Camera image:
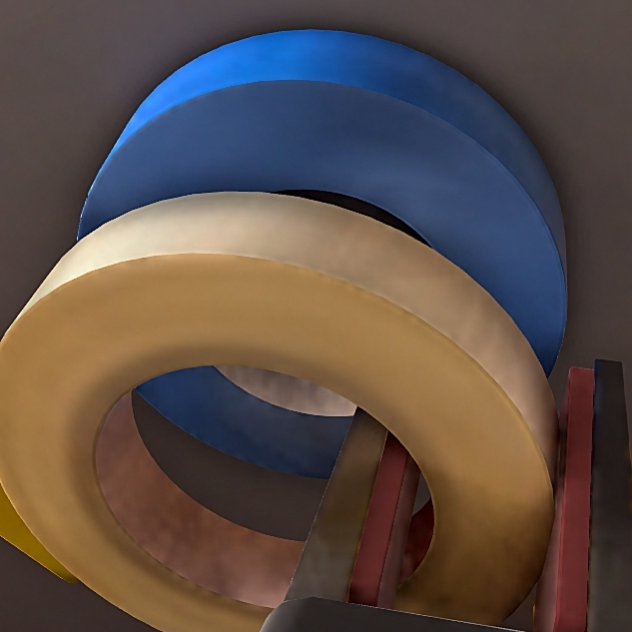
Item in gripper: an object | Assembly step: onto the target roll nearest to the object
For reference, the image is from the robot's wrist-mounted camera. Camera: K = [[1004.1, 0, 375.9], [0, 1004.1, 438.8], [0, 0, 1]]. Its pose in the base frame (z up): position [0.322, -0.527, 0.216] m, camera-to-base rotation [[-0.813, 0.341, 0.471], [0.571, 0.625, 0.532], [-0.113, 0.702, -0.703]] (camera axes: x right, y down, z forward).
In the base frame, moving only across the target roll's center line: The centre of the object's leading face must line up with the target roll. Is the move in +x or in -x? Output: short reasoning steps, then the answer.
Move right ≈ 0.2 mm, along [-0.66, 0.75, 0.00]
Move away from the camera ≈ -5.0 mm, along [0.75, 0.66, 0.00]
x: 0.2 × -0.66 + -5.0 × 0.75 = -3.9 mm
So: -x
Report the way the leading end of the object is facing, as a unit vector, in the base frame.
[-0.03, 0.06, -1.00]
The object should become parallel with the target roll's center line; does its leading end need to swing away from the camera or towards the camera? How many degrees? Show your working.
If it were straight, the object would be seen about 46° from end-on
It's seen about 45° from end-on
Its rear end leans 46 - 45 = 1° towards the camera, so its leading end points away from the camera
So: 1° towards
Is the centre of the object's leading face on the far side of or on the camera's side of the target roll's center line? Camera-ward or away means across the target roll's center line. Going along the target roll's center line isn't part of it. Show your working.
Leading end at (287, 433), target roll at (318, 314)
Gap along the axis ≈ 19.9 mm
Pushed straight on, it lands at (310, 339)
Its miss has a component of 26.3 px away from the camera
Scale that way ≈ 5.24 px/mm
Offset = 26.3 / 5.24 = 5.0 mm
So: Far side
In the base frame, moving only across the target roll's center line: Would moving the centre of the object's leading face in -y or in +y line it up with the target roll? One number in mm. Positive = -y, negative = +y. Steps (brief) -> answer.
Move right ≈ 0.2 mm, along [-0.66, 0.75, 0.00]
Move away from the camera ≈ -5.0 mm, along [0.75, 0.66, 0.00]
y: 0.2 × 0.75 + -5.0 × 0.66 = -3.2 mm
So: 3.2
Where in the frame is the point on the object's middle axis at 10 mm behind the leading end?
(268, 485)
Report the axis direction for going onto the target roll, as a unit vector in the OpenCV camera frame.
[0.11, -0.70, 0.70]
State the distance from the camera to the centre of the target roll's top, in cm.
14.7 cm
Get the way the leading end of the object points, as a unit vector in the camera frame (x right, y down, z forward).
[0.17, -0.67, 0.72]
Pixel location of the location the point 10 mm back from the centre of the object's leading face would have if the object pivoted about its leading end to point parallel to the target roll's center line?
(273, 487)
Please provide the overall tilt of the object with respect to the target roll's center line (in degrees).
4
